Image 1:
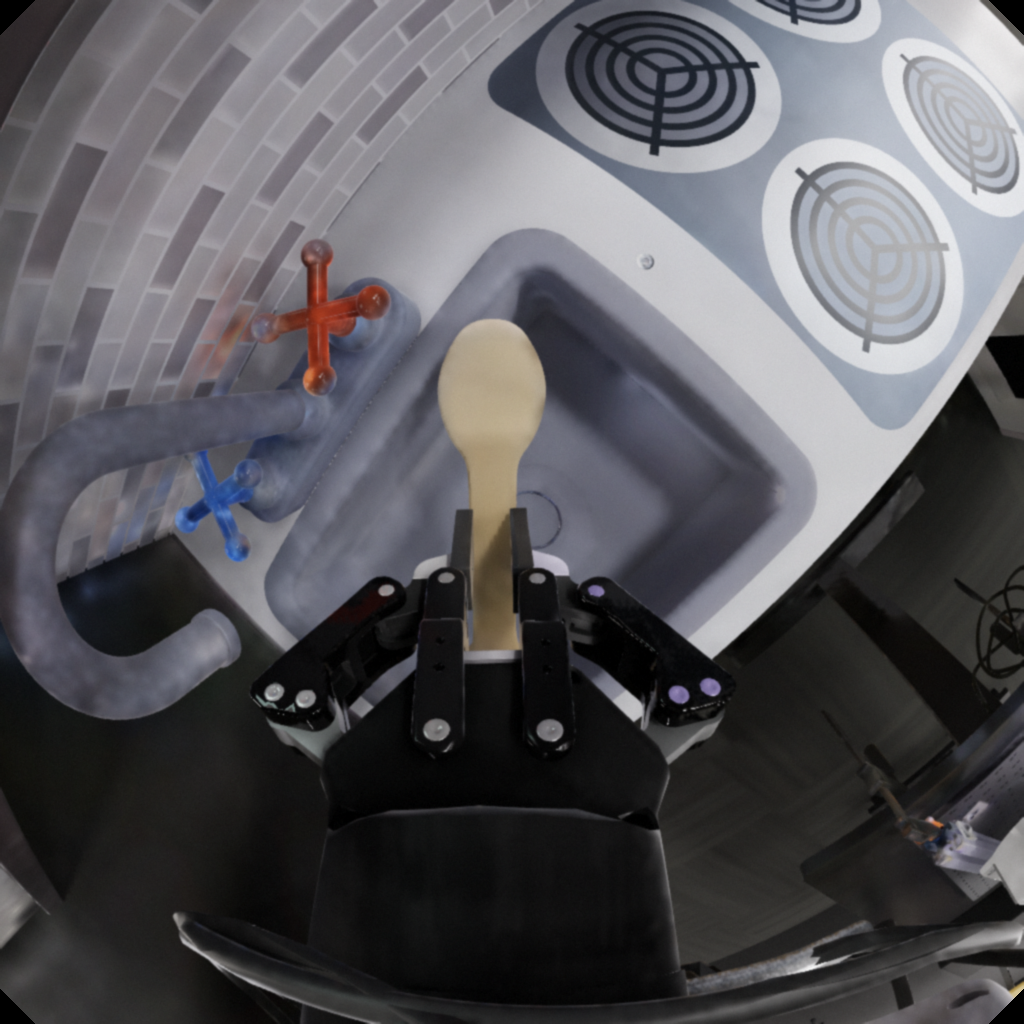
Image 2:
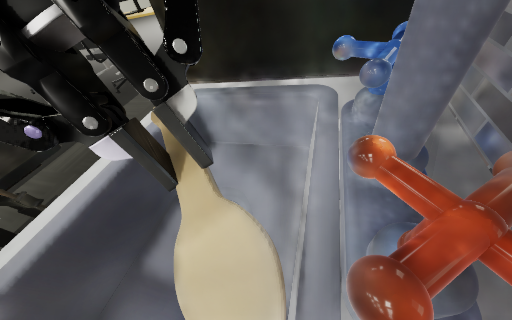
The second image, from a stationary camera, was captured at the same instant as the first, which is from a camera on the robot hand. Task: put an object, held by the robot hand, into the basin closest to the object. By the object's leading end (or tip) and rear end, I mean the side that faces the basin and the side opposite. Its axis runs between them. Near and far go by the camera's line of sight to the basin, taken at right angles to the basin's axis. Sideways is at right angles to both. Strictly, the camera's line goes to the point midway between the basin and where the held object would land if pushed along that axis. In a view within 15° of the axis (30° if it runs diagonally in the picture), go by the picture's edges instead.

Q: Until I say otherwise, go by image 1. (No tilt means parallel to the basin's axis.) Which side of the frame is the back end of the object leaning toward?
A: Right
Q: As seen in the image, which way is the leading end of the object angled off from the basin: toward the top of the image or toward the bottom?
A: bottom
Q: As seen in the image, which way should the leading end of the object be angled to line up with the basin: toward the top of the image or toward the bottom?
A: top
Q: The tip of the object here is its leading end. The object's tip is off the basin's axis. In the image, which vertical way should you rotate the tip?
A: Up
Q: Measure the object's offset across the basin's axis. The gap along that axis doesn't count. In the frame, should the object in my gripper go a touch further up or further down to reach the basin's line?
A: down
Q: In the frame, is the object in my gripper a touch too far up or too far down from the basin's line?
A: up
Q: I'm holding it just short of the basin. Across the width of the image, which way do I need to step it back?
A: To the left.
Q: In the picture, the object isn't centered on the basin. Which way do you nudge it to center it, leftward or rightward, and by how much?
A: Leftward, 3 mm
